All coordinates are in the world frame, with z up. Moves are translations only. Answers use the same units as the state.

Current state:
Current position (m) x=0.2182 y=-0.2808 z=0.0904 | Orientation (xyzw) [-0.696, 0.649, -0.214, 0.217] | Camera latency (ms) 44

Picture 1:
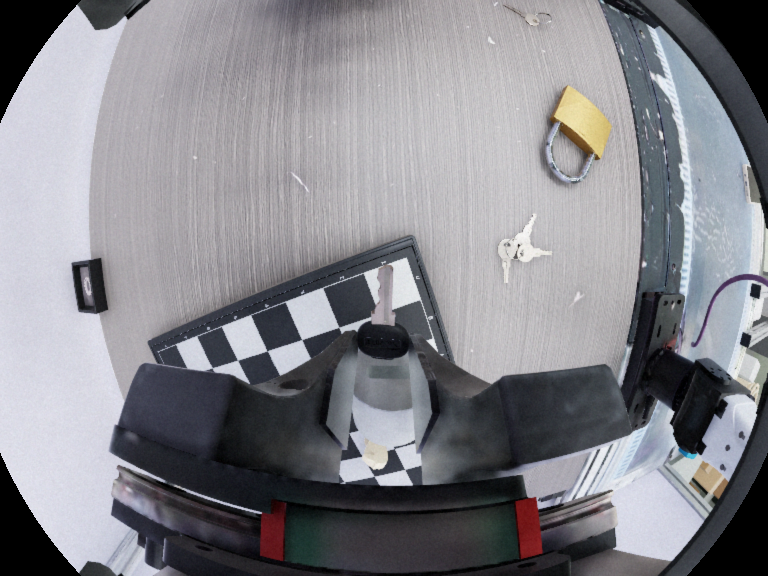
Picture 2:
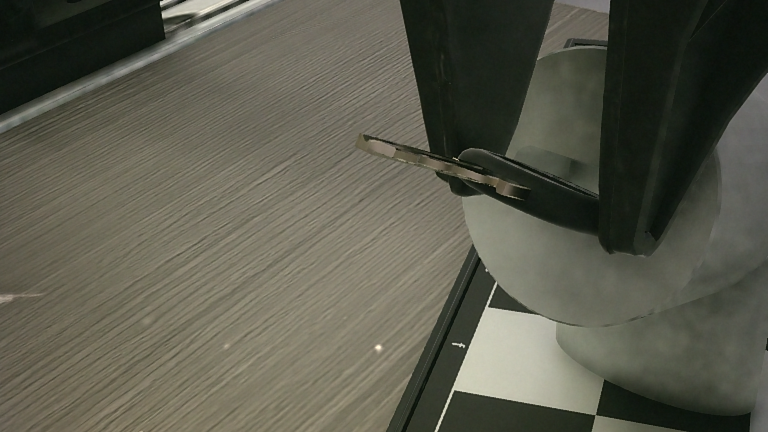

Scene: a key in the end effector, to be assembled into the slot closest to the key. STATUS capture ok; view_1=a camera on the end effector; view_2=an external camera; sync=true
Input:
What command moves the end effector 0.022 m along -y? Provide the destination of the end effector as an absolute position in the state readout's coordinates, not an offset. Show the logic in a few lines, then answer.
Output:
Now at x=0.2182 y=-0.2808 z=0.0904
Move by x=0.0000 y=-0.0220 z=0.0000
x: 0.2182 + 0.0000 = 0.2182
y: -0.2808 - 0.0220 = -0.3028
z: 0.0904 + 0.0000 = 0.0904
Answer: x=0.2182 y=-0.3028 z=0.0904
